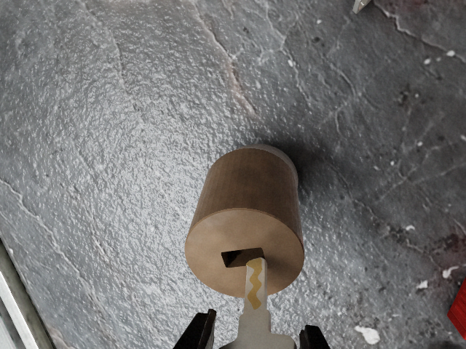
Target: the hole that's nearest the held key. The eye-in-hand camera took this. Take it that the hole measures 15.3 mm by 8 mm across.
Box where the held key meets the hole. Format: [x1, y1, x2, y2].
[170, 199, 320, 349]
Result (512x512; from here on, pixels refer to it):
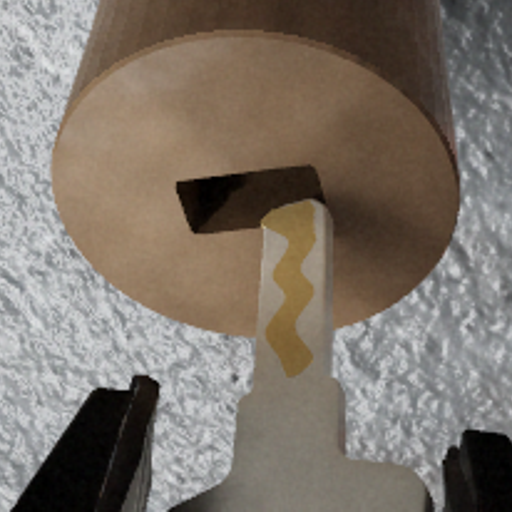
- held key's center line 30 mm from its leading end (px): [285, 469]
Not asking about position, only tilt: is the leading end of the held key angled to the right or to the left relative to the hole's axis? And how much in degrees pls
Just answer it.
0°
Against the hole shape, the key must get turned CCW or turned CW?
CW
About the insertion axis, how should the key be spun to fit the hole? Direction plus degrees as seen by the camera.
CW 10°
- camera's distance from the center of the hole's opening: 12.8 cm
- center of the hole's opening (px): [251, 200]
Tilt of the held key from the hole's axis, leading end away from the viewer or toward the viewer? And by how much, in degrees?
0°
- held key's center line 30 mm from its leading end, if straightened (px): [282, 470]
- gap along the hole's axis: 0.9 mm
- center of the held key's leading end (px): [297, 209]
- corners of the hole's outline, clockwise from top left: [172, 181], [314, 163], [330, 219], [192, 235]
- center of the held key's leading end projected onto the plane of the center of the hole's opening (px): [297, 202]
